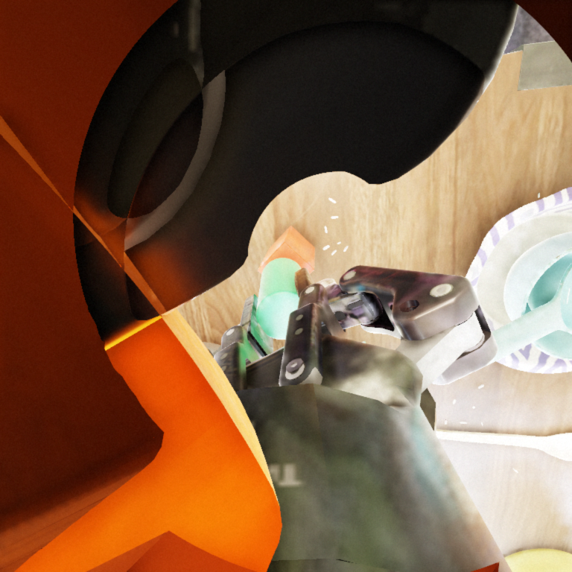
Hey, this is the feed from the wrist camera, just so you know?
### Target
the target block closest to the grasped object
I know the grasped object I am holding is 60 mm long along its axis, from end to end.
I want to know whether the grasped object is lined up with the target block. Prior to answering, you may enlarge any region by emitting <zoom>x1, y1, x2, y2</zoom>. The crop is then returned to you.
<zoom>180, 200, 330, 350</zoom>
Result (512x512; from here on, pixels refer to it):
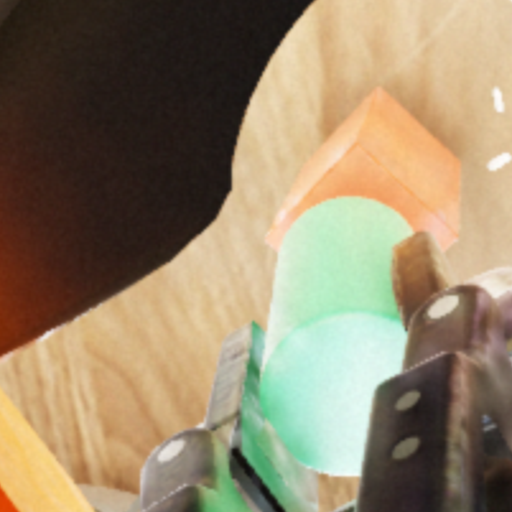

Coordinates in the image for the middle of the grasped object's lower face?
[349, 262]

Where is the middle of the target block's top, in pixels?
[360, 239]

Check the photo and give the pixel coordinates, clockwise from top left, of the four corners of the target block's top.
[356, 140], [461, 237], [364, 331], [261, 240]

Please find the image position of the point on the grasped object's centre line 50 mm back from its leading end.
[356, 373]

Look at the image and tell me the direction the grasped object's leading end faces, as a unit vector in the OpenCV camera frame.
[-0.03, -0.38, 0.92]

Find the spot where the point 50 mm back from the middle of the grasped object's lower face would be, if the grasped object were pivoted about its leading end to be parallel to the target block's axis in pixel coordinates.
[319, 366]

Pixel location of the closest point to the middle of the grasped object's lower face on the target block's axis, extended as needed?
[358, 245]

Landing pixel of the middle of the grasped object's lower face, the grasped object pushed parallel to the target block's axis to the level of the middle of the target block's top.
[351, 256]

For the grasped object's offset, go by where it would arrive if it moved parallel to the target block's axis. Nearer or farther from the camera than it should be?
farther
